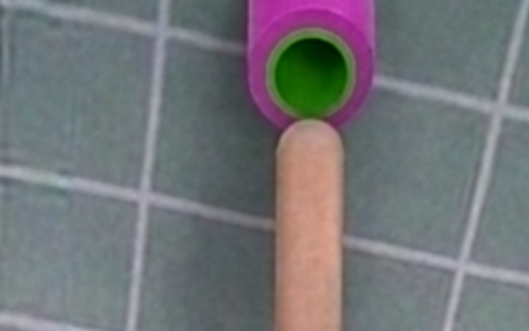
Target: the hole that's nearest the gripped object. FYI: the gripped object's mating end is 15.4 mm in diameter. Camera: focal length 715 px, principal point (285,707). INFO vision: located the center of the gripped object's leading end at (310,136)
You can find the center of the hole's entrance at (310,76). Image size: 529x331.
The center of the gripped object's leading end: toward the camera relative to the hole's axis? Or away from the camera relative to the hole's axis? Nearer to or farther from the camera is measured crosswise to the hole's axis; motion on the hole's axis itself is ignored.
Away

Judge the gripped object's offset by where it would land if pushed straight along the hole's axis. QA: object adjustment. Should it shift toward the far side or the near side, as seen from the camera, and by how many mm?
Near side, 7.4 mm

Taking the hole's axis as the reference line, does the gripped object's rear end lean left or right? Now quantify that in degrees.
0 degrees

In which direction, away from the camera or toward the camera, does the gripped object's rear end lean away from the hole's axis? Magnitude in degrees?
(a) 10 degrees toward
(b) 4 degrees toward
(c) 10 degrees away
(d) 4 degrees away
c

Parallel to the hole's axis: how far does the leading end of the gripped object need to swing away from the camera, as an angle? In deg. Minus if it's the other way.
10
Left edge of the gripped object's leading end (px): (281,137)
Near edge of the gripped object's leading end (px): (310,113)
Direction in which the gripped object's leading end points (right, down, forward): [0.01, -1.00, -0.03]
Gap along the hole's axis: 7.1 mm
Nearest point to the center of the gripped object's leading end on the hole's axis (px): (310,104)
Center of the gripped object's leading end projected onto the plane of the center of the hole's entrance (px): (310,109)
